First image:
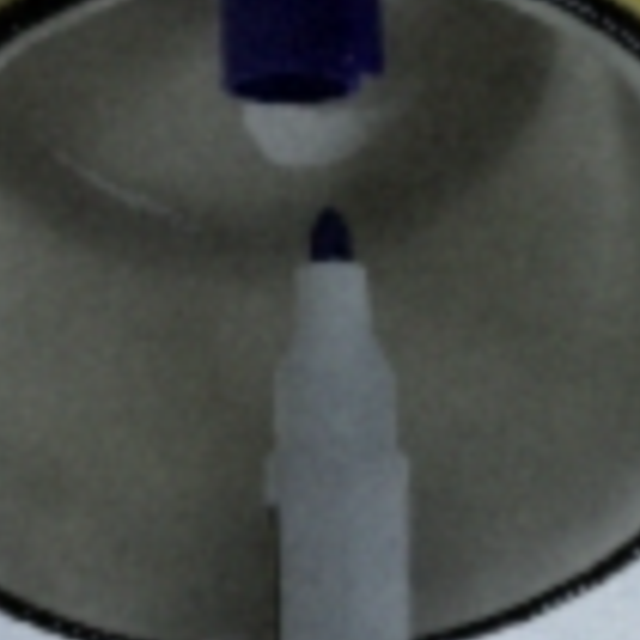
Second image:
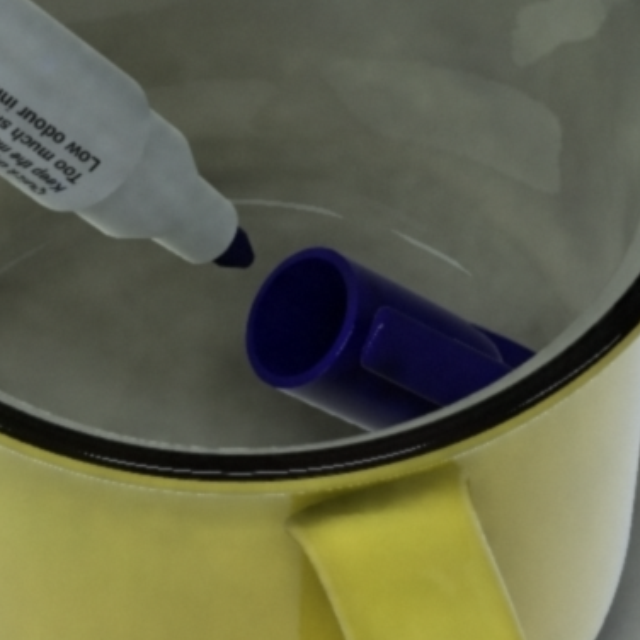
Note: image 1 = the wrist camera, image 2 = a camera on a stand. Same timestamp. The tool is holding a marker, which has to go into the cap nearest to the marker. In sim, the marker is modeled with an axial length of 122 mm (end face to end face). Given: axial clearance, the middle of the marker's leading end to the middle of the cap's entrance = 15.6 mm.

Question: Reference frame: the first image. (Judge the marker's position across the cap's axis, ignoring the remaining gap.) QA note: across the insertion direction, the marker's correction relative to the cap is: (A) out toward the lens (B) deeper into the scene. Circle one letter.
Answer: B
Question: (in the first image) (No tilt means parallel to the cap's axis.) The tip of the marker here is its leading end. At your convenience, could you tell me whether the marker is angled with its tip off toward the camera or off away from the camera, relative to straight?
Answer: Away
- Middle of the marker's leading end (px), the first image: (329, 207)
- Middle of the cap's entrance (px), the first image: (290, 88)
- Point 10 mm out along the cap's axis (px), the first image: (293, 170)
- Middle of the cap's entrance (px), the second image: (299, 316)
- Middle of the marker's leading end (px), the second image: (249, 261)
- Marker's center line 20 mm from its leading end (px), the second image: (136, 178)
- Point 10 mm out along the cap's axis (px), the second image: (235, 285)
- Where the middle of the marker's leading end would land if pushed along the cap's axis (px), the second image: (349, 311)
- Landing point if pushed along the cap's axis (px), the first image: (324, 74)
